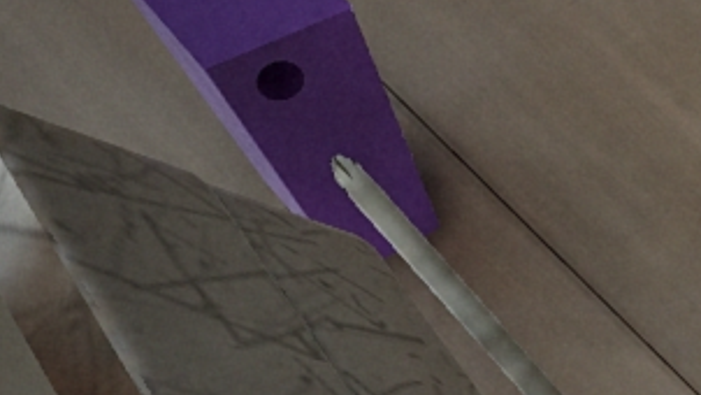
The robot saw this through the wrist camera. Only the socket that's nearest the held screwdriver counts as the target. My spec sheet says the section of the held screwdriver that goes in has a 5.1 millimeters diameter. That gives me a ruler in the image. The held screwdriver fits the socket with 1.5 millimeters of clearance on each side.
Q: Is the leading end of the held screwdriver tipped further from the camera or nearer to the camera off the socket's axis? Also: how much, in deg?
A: nearer, 1 degree

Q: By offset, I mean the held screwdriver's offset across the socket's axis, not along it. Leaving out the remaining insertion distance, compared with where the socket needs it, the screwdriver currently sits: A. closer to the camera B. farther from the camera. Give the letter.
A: B

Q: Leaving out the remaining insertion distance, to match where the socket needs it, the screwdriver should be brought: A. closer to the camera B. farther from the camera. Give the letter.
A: A
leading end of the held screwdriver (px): x=334, y=158
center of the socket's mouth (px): x=280, y=81
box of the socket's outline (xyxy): [256, 61, 304, 100]
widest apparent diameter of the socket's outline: 49 px
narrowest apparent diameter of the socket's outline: 39 px
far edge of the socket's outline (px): x=293, y=96
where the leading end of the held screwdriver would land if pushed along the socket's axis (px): x=278, y=93
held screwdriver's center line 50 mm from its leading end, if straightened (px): x=511, y=360
